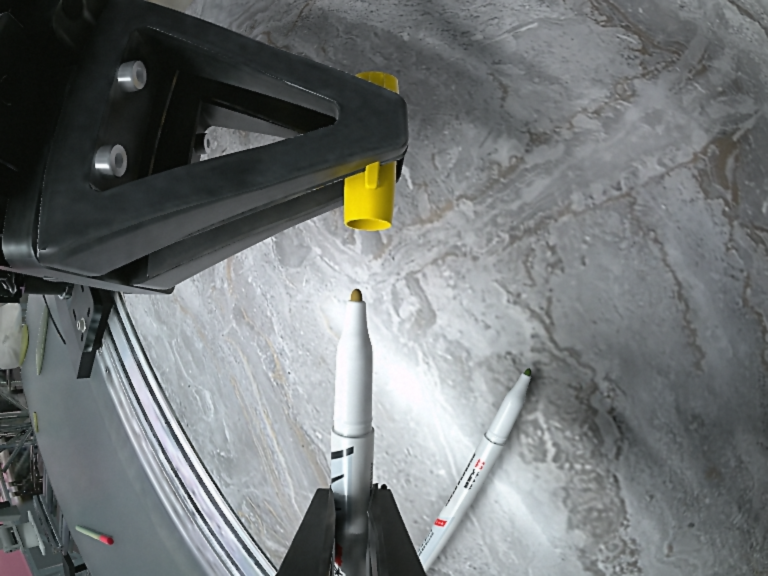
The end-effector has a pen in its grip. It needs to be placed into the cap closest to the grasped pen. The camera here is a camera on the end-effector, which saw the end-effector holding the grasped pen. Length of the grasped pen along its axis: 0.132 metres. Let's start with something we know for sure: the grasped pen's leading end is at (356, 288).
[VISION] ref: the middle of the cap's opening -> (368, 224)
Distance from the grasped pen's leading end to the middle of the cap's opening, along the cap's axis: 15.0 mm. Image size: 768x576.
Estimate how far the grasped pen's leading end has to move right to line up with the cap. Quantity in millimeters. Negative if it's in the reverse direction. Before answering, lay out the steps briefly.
Leading end at (356, 288), cap at (368, 224)
Gap along the axis ≈ 15.0 mm
Pushed straight in, it lands at (359, 220)
Its miss has a component of 8.4 px left
Scale that way ≈ 4.45 px/mm
Offset = 8.4 / 4.45 = 1.9 mm
Final answer: 1.9
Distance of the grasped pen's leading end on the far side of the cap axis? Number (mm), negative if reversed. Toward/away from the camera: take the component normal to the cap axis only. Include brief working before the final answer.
Leading end at (356, 288), cap at (368, 224)
Gap along the axis ≈ 15.0 mm
Pushed straight in, it lands at (359, 220)
Its miss has a component of 3.8 px toward the camera
Scale that way ≈ 1.15 px/mm
Offset = 3.8 / 1.15 = 3.3 mm
Final answer: -3.3
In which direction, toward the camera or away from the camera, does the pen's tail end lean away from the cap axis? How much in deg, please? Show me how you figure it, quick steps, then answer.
Leading end at (356, 288)
50 mm back along its center line: (351, 492)
If it were straight, that would be at (350, 508)
The difference has a component of 13.9 px away from the camera
At about 1.71 px/mm, that's 13.9 / 1.71 = 8.1 mm
Its tail end leans asin(8.1 / 50) = 9° that way, so its leading end points toward the camera
Final answer: Away, 9°
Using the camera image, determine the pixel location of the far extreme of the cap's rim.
(367, 230)
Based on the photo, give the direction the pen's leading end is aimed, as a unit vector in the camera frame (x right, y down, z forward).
[0.04, -1.00, -0.06]
